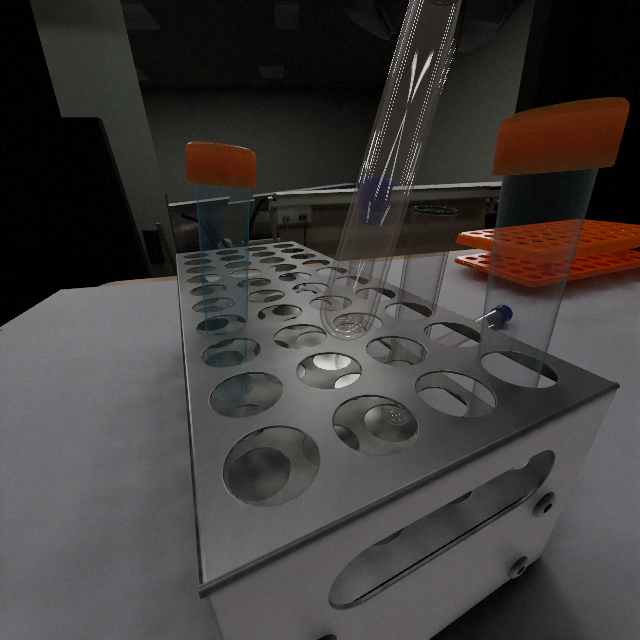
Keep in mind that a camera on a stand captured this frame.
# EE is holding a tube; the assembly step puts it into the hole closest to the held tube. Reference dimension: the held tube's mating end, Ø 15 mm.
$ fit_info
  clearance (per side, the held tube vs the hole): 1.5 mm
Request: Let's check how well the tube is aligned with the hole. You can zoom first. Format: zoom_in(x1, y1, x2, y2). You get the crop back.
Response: zoom_in(120, 130, 430, 440)
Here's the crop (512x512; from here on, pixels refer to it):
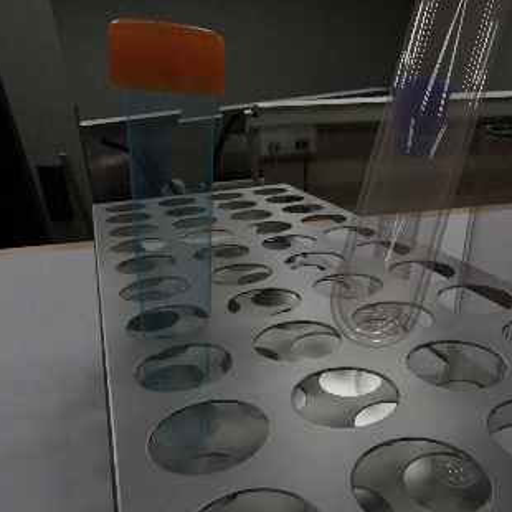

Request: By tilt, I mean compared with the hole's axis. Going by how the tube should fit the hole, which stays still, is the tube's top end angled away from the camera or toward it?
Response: The top end is angled 24 degrees away from the camera.

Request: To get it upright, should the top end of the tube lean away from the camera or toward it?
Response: toward

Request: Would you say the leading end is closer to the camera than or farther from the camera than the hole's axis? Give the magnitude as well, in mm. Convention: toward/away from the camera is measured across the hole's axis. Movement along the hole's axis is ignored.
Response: farther, 0.7 mm

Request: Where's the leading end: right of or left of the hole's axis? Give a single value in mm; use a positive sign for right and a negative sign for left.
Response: 3.1

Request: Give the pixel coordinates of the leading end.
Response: (362, 345)

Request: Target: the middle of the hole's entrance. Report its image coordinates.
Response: (345, 394)

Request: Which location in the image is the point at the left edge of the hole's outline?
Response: (292, 395)

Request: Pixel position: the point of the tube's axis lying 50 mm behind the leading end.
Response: (449, 51)

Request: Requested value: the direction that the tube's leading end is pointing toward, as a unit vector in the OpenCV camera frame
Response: [-0.28, 0.96, 0.04]

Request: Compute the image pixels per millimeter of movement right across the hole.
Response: 5.8

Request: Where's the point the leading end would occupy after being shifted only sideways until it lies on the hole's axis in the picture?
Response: (343, 348)
